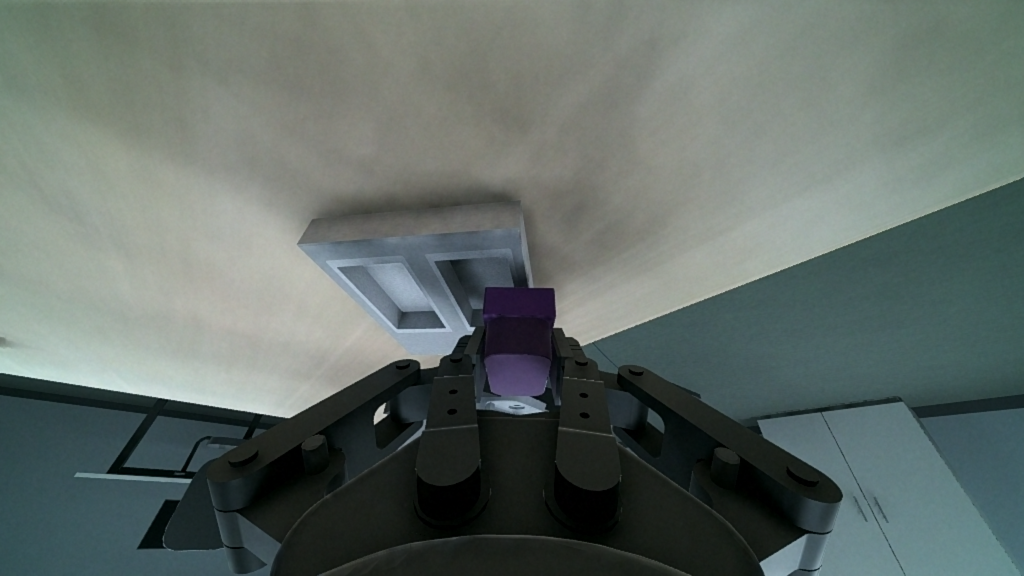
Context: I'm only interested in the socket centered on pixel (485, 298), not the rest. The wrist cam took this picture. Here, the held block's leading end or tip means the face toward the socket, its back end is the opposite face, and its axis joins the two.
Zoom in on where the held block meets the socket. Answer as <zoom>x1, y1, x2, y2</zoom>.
<zoom>340, 190, 590, 440</zoom>
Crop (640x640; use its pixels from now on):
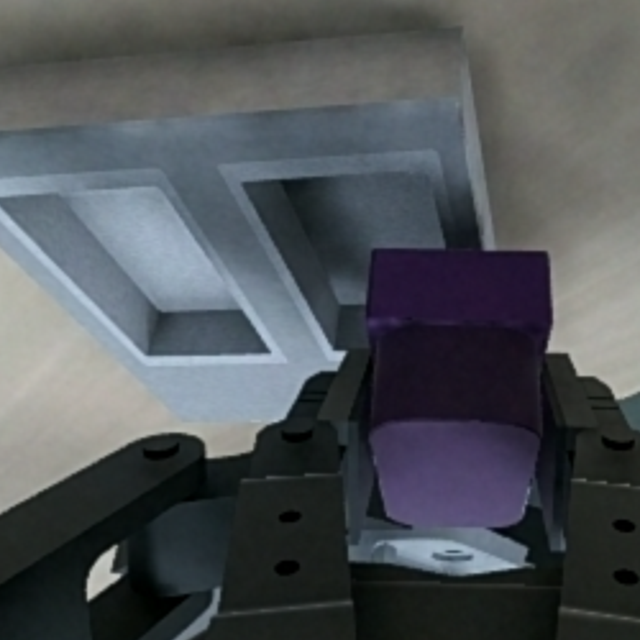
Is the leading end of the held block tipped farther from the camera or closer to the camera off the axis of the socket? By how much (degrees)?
0°
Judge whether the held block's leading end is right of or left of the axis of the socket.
Right
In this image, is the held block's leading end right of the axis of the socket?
Yes
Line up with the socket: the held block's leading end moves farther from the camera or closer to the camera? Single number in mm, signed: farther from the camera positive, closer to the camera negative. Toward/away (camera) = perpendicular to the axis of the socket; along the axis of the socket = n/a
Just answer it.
-6.5
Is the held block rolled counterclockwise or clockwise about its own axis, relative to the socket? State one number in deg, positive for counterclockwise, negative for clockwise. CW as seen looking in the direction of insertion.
-8
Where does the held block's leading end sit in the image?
[457, 333]
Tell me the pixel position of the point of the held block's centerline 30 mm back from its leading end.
[454, 473]
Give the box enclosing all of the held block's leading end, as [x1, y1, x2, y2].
[371, 245, 549, 396]
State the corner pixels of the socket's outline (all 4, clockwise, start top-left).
[239, 181], [426, 169], [469, 348], [332, 352]
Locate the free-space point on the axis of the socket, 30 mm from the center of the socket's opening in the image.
[355, 411]
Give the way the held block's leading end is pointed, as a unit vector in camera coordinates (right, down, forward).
[0.03, -0.82, 0.57]
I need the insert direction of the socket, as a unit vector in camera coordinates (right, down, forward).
[0.05, -0.82, 0.58]
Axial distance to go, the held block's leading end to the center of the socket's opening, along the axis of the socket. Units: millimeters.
8.1 mm
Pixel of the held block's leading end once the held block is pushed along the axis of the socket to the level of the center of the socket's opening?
[458, 300]
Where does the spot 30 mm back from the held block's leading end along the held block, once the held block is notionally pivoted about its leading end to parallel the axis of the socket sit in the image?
[452, 472]
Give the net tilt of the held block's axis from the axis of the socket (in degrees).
1°
